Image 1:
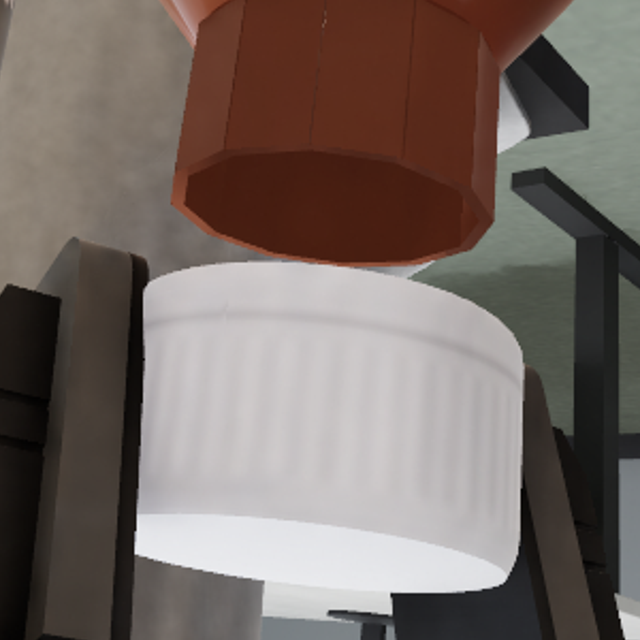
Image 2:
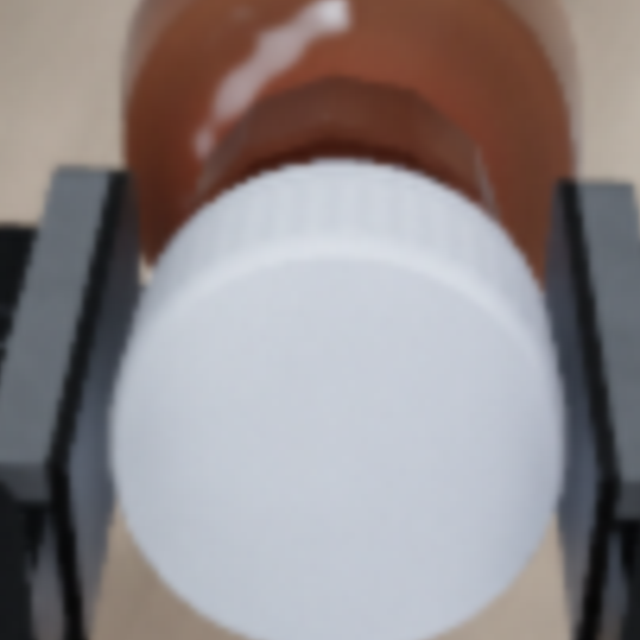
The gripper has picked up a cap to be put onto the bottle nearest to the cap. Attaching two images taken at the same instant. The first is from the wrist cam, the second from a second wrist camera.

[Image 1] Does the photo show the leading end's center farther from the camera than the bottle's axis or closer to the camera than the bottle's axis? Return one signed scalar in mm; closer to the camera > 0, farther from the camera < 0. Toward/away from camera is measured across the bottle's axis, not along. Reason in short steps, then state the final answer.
Image 1: leading end at x=319, y=331, bottle at x=328, y=212
Image 2: leading end at x=342, y=350, bottle at x=341, y=281
Let g be the gap along the axis, d the offset away from image 1's camera, and s the offset to the right in image 1
s ≈ 0.3 mm
In image 1 it looks 11.5 mm out along the axis: 0.93 g + 0.36 d = 11.5
In image 2 it looks 6.4 mm out along the axis: 0.38 g - 0.8 d + 0.47 s = 6.4
Solving: g = 13.0 mm, d = -1.6 mm
=> 1.6
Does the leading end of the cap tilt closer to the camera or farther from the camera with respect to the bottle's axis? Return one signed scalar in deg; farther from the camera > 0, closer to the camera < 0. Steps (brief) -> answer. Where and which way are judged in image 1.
Leading end at x=319, y=331
20 mm back along its center line: x=298, y=547
If it were straight, that would be at x=296, y=548
The difference has a component of 0.8 px closer to the camera
At about 1.41 px/mm, that's 0.8 / 1.41 = 0.6 mm
Its tail end leans asin(0.6 / 20) = 2° that way, so its leading end points farther from the camera
=> 2
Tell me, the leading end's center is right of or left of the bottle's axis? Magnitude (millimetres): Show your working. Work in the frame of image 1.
Leading end at x=319, y=331, bottle at x=328, y=212
Gap along the axis ≈ 13.0 mm
Pushed straight on, it lands at x=332, y=206
Its miss has a component of 3.0 px right
Scale that way ≈ 9.87 px/mm
Offset = 3.0 / 9.87 = 0.3 mm
=> Right, 0.3 mm
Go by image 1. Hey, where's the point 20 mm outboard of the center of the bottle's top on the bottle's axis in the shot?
x=308, y=407
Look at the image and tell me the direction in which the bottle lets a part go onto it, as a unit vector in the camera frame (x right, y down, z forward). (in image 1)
[0.11, -0.89, 0.44]
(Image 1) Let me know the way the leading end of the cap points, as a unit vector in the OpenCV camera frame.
[0.11, -0.88, 0.46]
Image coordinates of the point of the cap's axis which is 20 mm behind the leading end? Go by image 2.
x=337, y=457
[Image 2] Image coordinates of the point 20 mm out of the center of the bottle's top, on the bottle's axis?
x=334, y=366
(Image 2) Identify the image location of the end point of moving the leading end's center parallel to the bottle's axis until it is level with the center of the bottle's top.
x=345, y=296
